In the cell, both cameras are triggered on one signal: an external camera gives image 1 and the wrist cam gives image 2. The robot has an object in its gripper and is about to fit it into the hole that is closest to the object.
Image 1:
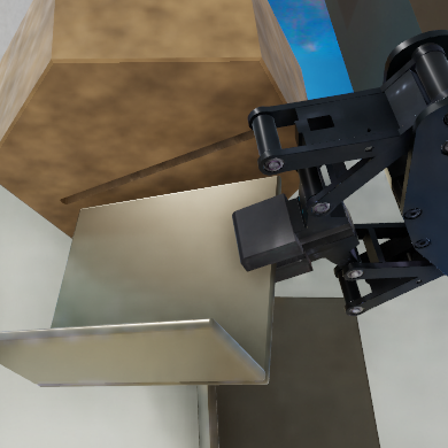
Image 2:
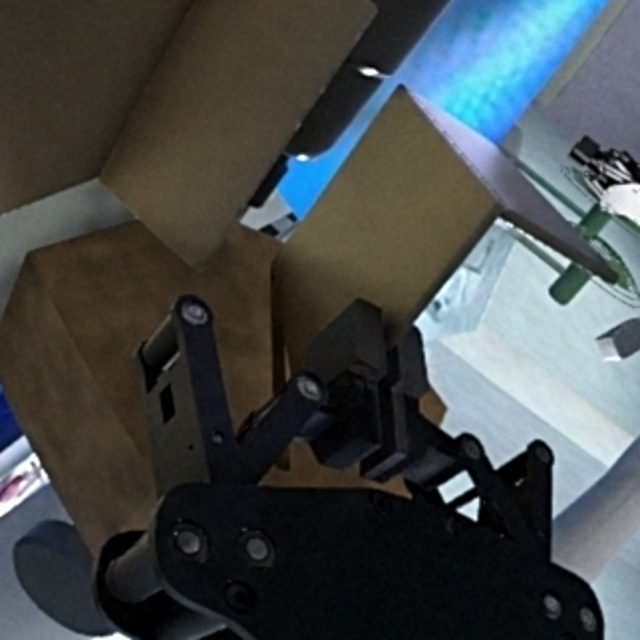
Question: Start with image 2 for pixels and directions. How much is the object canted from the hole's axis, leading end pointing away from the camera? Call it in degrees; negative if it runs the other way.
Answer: -11

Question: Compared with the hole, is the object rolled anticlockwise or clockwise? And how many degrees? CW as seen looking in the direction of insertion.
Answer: 1° clockwise

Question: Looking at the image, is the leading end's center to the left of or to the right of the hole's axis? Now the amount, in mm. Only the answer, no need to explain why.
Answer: 0.3 mm left

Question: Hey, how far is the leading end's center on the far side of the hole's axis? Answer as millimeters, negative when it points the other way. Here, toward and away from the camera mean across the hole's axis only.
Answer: -6.6
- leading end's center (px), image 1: [173, 194]
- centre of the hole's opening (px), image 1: [153, 169]
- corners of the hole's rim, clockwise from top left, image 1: [58, 199], [255, 128], [260, 135], [65, 205]
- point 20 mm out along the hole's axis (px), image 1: [155, 215]
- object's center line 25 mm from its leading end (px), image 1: [163, 255]
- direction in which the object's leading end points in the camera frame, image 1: [0.15, -0.85, 0.50]
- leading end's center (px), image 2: [287, 339]
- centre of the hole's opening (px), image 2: [278, 352]
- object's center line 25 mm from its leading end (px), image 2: [338, 271]
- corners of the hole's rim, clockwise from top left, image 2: [270, 258], [282, 263], [290, 472], [274, 468]
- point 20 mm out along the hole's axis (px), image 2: [313, 308]
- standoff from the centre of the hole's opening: 11.0 mm
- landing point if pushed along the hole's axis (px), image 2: [268, 363]
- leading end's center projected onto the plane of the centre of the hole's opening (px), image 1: [171, 169]

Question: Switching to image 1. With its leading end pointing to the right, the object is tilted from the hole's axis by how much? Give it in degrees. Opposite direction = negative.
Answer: +11

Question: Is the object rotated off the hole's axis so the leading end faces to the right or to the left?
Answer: right

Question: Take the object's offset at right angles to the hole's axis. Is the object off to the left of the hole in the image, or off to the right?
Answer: It's off to the right.

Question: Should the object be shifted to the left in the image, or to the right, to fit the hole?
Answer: It should be shifted to the left.
